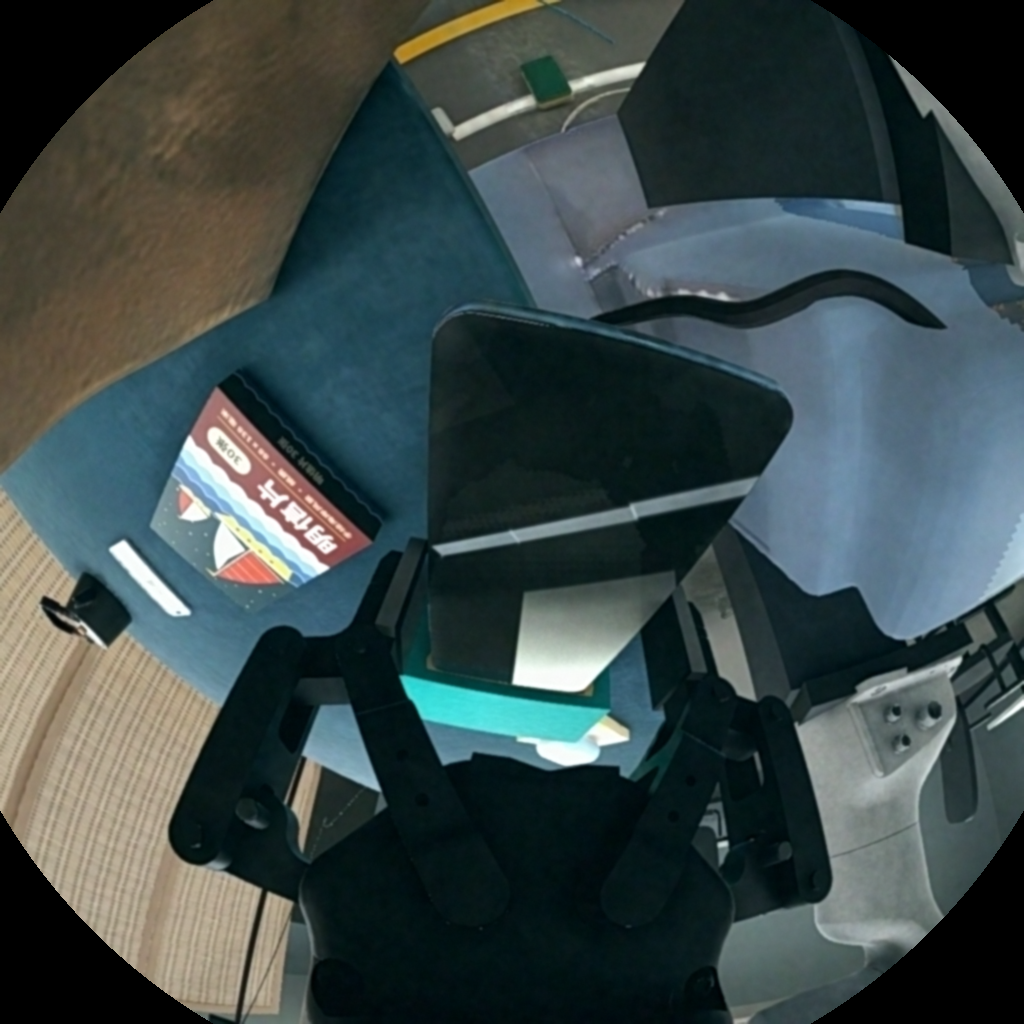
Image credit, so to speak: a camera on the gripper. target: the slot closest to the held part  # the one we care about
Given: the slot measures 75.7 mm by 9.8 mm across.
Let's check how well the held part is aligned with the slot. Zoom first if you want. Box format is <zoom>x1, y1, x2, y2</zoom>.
<zoom>250, 180, 790, 720</zoom>
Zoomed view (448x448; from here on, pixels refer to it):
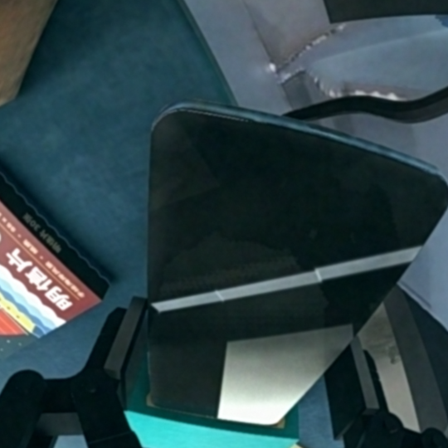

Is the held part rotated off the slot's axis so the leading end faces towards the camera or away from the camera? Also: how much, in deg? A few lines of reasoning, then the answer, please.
If it were straight, the held part would be seen about 28° from end-on
It's seen about 21° from end-on
Its tail end leans 28 - 21 = 7° towards the camera, so its leading end points away from the camera
=> 7° away

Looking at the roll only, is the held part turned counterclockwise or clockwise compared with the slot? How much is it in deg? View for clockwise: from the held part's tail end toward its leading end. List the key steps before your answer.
Across its leading end, its midline runs from (157, 401) to (269, 419)
Matched to the slot, that would run from (157, 400) to (269, 419)
So it's rolled about 1° counterclockwise
=> 1° counterclockwise

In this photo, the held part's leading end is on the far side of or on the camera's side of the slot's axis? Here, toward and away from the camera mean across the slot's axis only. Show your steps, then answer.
Leading end at (213, 411), slot at (216, 410)
Gap along the axis ≈ 2.4 mm
Pushed straight in, it lands at (213, 413)
Its miss has a component of 3.7 px towards the camera
Scale that way ≈ 1.48 px/mm
Offset = 3.7 / 1.48 = 2.5 mm
=> Camera's side

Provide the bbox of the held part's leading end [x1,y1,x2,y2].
[157, 396, 268, 424]

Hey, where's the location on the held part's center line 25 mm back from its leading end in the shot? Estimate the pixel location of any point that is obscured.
(220, 395)

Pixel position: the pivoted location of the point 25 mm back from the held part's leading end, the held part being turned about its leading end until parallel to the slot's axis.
(222, 391)
